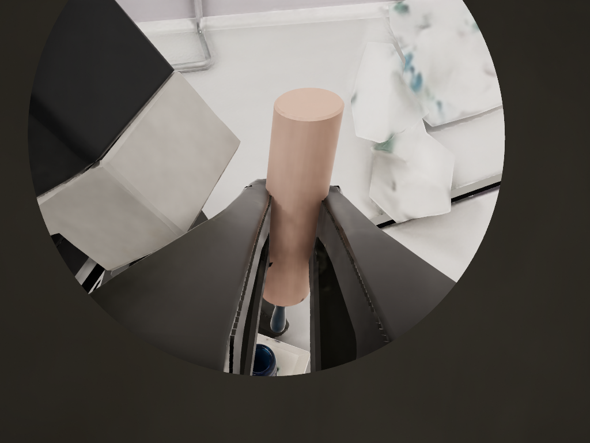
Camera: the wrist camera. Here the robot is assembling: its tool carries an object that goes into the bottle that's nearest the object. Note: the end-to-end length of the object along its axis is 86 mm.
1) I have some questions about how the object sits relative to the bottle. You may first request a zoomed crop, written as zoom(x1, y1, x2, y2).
zoom(240, 250, 360, 370)
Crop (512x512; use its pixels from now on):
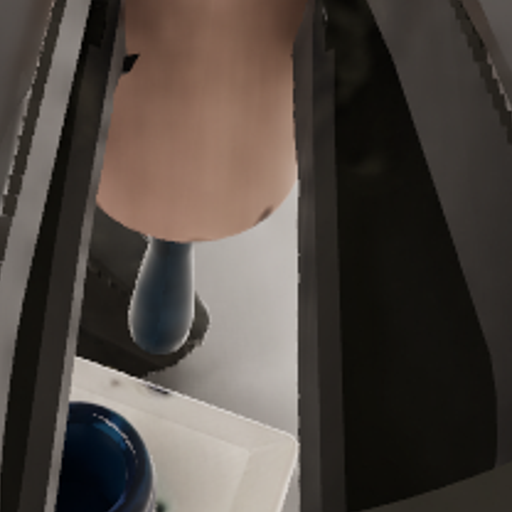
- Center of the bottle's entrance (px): (75, 469)
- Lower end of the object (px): (158, 335)
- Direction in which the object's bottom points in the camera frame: [-0.10, 0.67, 0.74]
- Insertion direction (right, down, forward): [-0.09, 0.61, 0.78]
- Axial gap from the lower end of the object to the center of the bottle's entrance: 4 mm
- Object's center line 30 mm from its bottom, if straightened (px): (188, 128)
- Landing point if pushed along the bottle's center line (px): (155, 358)
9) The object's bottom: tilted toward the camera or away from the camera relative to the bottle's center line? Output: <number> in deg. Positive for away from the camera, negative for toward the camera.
-4
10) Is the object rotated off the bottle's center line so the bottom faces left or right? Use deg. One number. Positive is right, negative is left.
0
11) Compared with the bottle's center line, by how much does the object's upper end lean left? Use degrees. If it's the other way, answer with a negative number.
0
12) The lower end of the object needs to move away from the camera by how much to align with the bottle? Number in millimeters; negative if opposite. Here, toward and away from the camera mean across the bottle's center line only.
-9
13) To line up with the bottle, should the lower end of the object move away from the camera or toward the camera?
Toward
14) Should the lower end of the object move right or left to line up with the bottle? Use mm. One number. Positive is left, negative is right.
5
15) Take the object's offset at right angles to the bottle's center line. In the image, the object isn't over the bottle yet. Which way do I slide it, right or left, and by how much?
Left, 5 mm
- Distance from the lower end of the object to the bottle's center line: 11 mm
